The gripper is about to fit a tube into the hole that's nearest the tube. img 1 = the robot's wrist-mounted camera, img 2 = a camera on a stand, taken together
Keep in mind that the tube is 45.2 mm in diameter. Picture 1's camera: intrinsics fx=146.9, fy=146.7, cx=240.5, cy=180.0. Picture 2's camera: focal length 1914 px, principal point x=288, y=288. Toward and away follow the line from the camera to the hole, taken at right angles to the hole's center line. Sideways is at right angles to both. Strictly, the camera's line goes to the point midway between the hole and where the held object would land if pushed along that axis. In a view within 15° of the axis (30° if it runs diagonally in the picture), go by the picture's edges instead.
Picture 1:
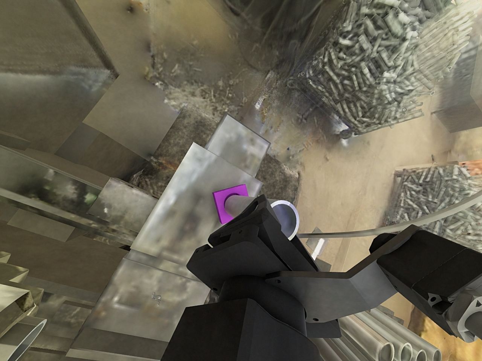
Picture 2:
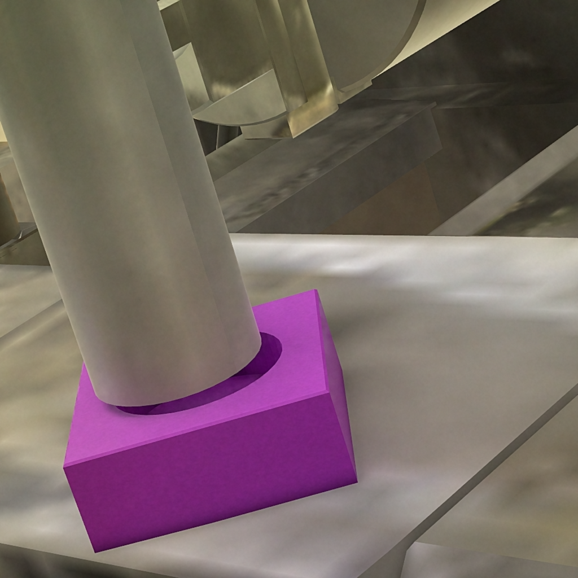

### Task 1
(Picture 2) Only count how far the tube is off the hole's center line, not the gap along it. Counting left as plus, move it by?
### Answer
-4 mm
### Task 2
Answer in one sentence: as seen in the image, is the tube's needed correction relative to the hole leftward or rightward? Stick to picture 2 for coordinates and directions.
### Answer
Its needed correction is rightward.
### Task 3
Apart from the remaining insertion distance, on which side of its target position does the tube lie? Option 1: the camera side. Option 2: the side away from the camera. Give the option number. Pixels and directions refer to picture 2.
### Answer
2
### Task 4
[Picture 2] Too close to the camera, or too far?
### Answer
Too far.
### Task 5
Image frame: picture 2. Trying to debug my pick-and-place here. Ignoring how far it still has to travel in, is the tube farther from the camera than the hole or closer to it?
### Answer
Farther
